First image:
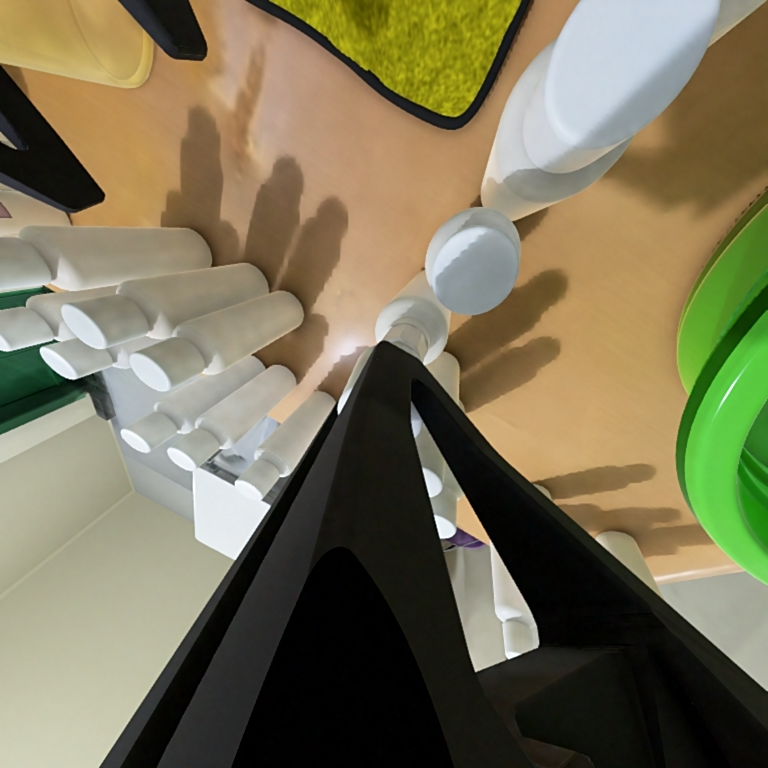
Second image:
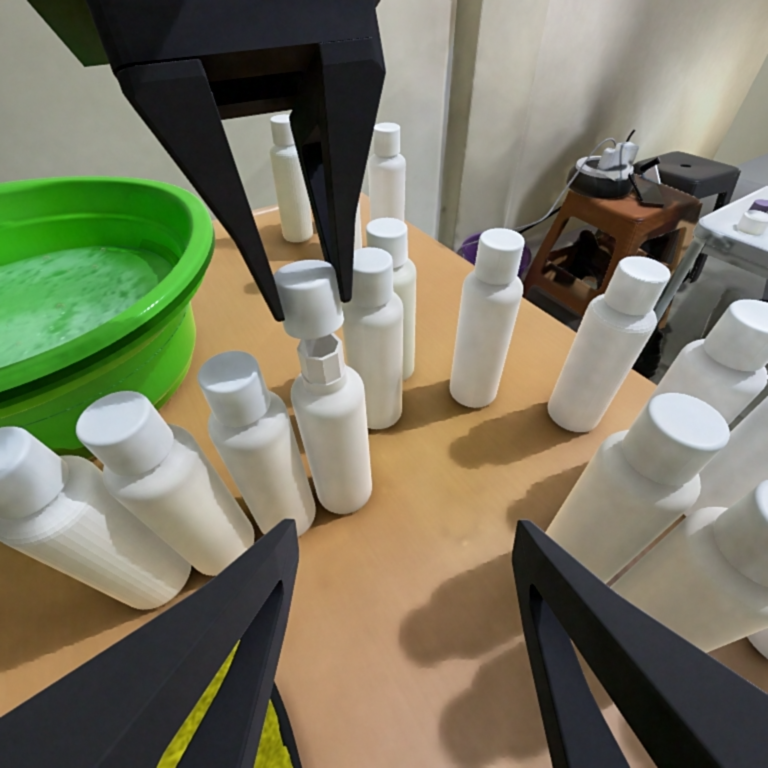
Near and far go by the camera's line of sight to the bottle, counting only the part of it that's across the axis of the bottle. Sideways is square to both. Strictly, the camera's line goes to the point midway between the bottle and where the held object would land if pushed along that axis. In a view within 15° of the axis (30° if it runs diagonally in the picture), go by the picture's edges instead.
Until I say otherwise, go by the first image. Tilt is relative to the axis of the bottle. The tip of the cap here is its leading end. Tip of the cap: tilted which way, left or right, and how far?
7.1° to the left
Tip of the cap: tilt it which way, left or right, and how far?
7.1° to the right
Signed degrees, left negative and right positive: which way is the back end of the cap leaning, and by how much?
+7.1°
